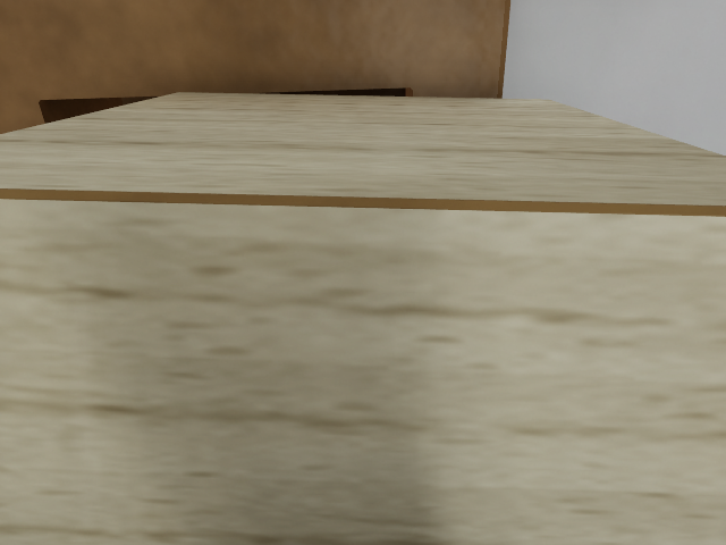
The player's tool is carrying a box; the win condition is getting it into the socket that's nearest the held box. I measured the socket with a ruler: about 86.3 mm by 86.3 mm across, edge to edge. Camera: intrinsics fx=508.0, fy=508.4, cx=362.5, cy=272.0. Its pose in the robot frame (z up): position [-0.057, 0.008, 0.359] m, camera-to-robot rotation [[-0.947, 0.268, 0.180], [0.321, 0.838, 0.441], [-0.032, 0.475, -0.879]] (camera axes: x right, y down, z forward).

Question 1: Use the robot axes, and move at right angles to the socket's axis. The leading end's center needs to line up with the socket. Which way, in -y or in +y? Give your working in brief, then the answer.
Move right ≈ -28.1 mm, along [-0.81, 0.59, 0.00]
Move away from the camera ≈ 10.2 mm, along [0.59, 0.81, 0.00]
y: -28.1 × 0.59 + 10.2 × 0.81 = -8.3 mm
Final answer: -y
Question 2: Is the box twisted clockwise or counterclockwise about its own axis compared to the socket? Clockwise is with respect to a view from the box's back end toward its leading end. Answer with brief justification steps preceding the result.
Across its leading end, its midline runs from (198, 262) to (523, 271)
Matched to the socket, that would run from (200, 270) to (524, 263)
So it's rolled about 3° clockwise
Final answer: Clockwise
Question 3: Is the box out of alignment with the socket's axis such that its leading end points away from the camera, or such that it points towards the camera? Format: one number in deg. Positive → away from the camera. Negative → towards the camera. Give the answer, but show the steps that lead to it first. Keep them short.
If it were straight, the box would be seen about 28° from end-on
It's seen about 24° from end-on
Its back end leans 28 - 24 = 4° towards the camera, so its leading end points away from the camera
Final answer: 4
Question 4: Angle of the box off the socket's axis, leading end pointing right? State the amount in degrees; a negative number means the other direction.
1
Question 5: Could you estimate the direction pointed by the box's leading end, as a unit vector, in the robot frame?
[0.03, 0.07, -1.00]
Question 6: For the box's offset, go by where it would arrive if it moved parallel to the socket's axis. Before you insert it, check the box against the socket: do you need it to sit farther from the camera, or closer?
Farther
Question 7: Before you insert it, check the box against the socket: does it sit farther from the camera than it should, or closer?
Closer
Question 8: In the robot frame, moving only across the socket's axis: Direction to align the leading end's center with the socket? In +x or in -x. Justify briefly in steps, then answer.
Move right ≈ -28.1 mm, along [-0.81, 0.59, 0.00]
Move away from the camera ≈ 10.2 mm, along [0.59, 0.81, 0.00]
x: -28.1 × -0.81 + 10.2 × 0.59 = 28.8 mm
Final answer: +x
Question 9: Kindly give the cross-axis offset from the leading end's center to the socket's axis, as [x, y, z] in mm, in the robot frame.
[28.7, -8.3, 0.0]
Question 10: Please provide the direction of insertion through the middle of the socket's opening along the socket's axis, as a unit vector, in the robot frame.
[0.00, 0.00, -1.00]
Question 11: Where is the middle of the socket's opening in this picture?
(249, 263)
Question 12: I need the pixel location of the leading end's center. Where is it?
(360, 266)
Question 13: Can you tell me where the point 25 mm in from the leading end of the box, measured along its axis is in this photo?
(356, 313)
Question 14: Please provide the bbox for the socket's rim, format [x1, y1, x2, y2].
[37, 87, 413, 388]
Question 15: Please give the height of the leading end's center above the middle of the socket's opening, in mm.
3.7
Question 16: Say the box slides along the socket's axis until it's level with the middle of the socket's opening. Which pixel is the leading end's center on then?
(360, 260)
